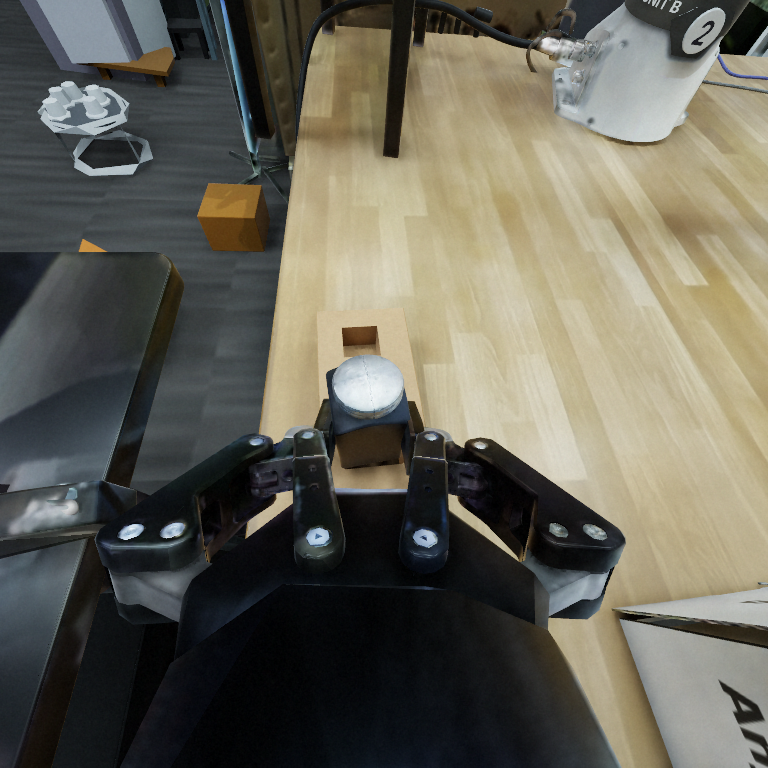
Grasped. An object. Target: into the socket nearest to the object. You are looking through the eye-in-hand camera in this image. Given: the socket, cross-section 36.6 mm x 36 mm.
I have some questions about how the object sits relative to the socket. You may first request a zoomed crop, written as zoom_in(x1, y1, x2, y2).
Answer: zoom_in(320, 350, 480, 510)
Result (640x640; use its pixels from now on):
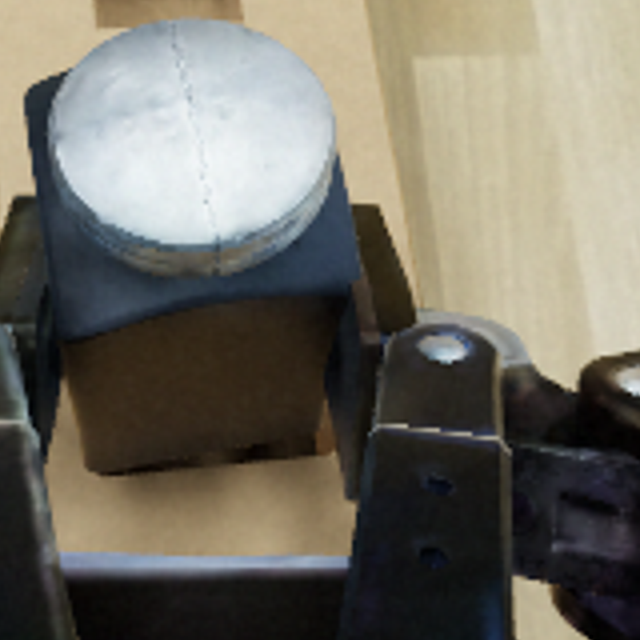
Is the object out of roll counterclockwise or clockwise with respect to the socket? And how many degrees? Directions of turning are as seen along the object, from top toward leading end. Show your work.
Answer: Across its leading end, its midline runs from x=67, y=363 to x=298, y=323
Matched to the socket, that would run from x=66, y=353 to x=300, y=332
So it's rolled about 5° counterclockwise
So: counterclockwise, 5°
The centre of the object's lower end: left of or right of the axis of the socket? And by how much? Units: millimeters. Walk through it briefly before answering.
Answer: Leading end at x=184, y=342, socket at x=203, y=348
Gap along the axis ≈ 1.1 mm
Pushed straight in, it lands at x=184, y=345
Its miss has a component of 19.6 px left
Scale that way ≈ 6.62 px/mm
Offset = 19.6 / 6.62 = 3.0 mm
So: left, 3.0 mm
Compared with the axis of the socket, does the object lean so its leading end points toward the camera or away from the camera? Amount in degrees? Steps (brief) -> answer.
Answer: If it were straight, the object would be seen about 20° from end-on
It's seen about 21° from end-on
Its top leans 21 - 20 = 1° away from the camera, so its leading end points toward the camera
So: toward, 1°
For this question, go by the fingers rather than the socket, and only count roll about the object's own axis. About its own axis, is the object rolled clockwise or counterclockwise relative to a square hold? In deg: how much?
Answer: counterclockwise, 12°
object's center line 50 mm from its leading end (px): x=195, y=190
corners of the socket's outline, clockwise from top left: x=76, y=249, x=307, y=231, x=340, y=454, x=89, y=478
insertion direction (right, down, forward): [-0.07, 0.48, 0.87]
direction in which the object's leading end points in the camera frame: [-0.07, 0.49, 0.87]
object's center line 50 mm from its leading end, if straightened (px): x=193, y=195
